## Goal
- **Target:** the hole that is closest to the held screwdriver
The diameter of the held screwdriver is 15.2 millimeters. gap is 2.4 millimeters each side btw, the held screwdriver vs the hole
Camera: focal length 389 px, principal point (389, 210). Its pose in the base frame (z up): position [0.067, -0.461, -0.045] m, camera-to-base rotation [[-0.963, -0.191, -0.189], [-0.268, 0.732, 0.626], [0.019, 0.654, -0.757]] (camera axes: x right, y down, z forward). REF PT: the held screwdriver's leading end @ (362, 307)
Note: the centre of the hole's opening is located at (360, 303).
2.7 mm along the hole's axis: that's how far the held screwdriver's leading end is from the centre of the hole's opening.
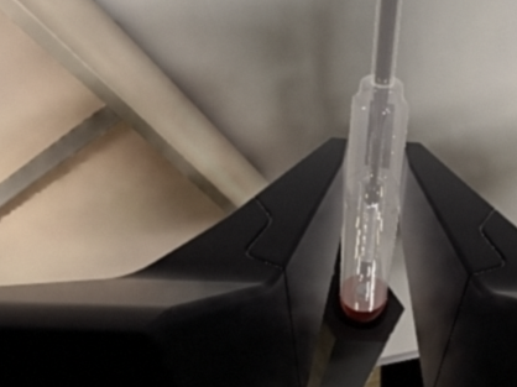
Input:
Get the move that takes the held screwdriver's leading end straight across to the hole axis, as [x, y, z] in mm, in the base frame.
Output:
[0.3, 0.0, -3.4]
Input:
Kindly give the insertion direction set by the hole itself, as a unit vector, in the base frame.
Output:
[0.00, 1.00, 0.00]
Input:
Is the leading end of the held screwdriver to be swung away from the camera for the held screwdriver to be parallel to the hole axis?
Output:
no
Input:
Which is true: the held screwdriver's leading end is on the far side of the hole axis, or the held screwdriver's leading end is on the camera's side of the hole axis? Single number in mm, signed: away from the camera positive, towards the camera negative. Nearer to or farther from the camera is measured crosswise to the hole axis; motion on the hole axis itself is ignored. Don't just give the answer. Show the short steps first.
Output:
Leading end at (362, 307), hole at (360, 303)
Gap along the axis ≈ 2.7 mm
Pushed straight in, it lands at (360, 312)
Its miss has a component of 7.8 px towards the camera
Scale that way ≈ 2.42 px/mm
Offset = 7.8 / 2.42 = 3.2 mm
So: -3.2
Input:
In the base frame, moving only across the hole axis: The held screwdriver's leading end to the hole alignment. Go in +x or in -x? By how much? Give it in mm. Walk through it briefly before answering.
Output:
Move right ≈ -1.2 mm, along [-0.96, 0.00, 0.27]
Move away from the camera ≈ 3.2 mm, along [-0.27, 0.00, -0.96]
x: -1.2 × -0.96 + 3.2 × -0.27 = 0.3 mm
So: +x, 0.3 mm
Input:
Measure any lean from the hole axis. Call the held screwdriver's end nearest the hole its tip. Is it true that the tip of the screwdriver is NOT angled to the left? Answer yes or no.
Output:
yes
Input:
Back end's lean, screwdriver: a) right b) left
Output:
b
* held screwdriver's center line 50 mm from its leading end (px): (372, 189)
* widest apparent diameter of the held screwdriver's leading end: 37 px
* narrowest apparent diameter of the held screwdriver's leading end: 31 px
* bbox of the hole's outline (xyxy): [331, 280, 388, 329]
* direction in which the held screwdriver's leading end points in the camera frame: [-0.10, 0.76, 0.65]
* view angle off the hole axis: 37°
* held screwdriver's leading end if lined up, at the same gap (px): (361, 299)
